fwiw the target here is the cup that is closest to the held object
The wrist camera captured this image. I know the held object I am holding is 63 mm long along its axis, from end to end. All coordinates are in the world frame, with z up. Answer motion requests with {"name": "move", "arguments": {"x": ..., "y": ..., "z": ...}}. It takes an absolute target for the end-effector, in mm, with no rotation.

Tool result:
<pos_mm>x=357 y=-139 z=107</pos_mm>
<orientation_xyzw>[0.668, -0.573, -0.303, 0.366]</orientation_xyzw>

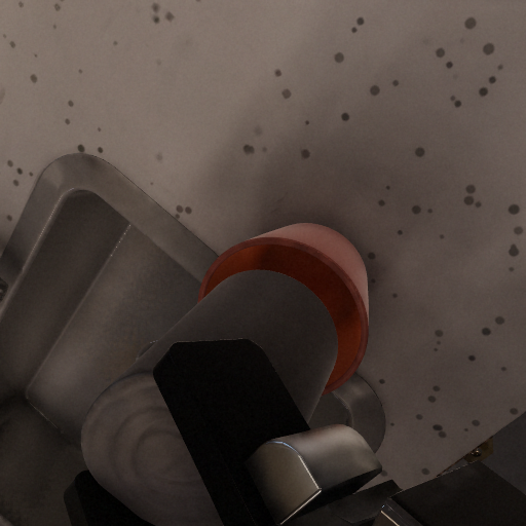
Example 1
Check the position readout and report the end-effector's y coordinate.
-139 mm

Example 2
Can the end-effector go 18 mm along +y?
{"name": "move", "arguments": {"x": 357, "y": -121, "z": 107}}
